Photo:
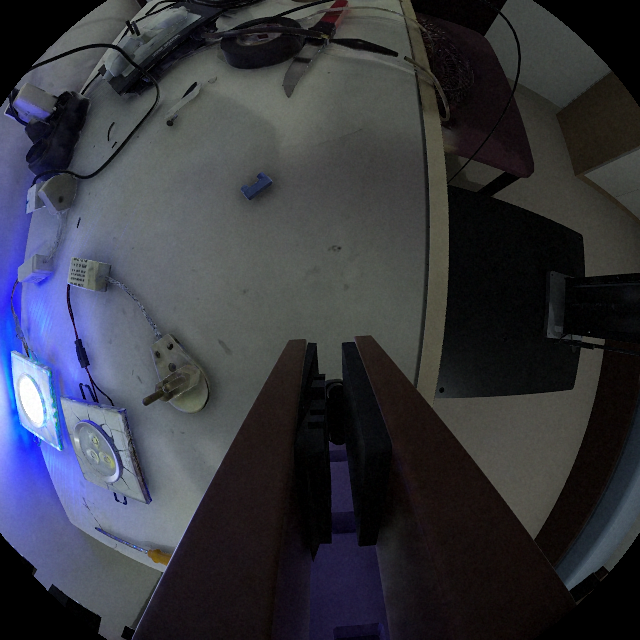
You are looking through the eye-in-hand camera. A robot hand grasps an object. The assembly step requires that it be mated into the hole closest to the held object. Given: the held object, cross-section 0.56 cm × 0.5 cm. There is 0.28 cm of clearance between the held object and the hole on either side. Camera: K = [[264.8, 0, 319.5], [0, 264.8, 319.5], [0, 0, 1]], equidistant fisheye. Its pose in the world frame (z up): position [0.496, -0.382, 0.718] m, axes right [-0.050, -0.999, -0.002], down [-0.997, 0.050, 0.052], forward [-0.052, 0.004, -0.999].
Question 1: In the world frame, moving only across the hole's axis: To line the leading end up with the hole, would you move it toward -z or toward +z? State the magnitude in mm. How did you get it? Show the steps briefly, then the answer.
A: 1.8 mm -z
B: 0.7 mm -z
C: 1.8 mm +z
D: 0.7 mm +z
Move to the right ≈ 2.2 mm, along [0.00, -1.00, 0.06]
Move away from the viewer ≈ 1.9 mm, along [0.00, -0.06, -1.00]
z: 2.2 × 0.06 + 1.9 × -1.0 = -1.8 mm
So: A

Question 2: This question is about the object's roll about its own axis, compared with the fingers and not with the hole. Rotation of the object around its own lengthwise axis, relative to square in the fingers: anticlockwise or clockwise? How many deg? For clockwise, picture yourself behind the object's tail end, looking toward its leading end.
Anticlockwise, 11 degrees

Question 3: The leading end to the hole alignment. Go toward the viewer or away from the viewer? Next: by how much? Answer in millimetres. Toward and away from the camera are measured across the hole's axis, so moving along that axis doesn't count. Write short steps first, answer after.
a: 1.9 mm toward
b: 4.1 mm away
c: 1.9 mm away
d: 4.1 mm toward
Leading end at (337, 441), hole at (346, 522)
Gap along the axis ≈ 34.1 mm
Pushed straight in, it lands at (340, 526)
Its miss has a component of 3.9 px toward the viewer
Scale that way ≈ 2.05 px/mm
Offset = 3.9 / 2.05 = 1.9 mm
So: c

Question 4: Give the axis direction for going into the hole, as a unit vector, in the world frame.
[-1.00, 0.00, 0.00]

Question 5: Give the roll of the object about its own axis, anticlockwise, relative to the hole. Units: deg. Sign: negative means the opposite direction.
11

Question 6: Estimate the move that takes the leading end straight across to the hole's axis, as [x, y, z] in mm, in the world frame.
[0.0, -2.3, -1.8]

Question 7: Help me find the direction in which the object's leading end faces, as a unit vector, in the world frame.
[-1.00, 0.00, -0.01]
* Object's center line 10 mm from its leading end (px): (336, 408)
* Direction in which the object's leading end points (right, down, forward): [0.05, 1.00, 0.06]
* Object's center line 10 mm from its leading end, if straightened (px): (336, 407)
